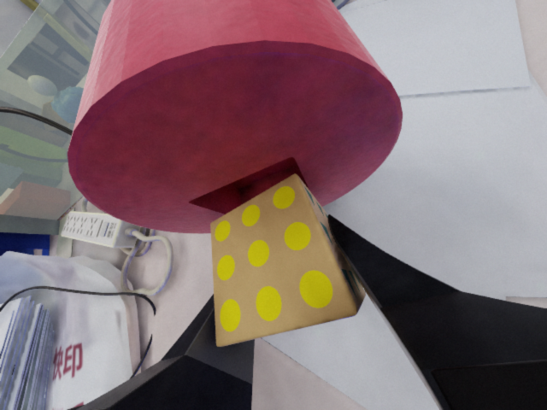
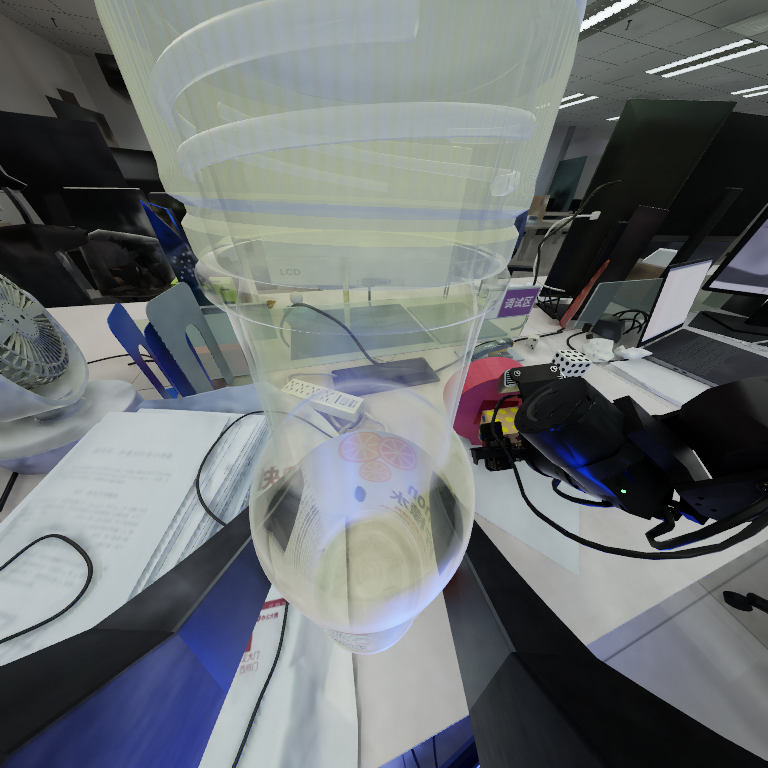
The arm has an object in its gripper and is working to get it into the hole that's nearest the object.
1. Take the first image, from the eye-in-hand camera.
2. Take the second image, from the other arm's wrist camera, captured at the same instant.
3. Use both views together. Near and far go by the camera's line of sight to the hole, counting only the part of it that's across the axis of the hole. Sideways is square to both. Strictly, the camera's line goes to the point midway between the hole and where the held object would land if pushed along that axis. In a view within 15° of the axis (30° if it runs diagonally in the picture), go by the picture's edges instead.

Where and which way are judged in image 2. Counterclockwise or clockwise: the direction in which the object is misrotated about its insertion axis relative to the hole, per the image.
counterclockwise

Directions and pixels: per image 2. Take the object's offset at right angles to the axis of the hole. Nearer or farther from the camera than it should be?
farther

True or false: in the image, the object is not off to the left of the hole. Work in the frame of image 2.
False

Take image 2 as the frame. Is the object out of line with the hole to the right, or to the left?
left

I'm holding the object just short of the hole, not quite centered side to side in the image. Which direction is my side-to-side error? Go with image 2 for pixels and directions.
Leftward.

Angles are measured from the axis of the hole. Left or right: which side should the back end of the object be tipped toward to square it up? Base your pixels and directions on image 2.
Left

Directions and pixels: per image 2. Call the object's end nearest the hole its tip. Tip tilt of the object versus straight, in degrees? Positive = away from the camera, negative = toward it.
+6°
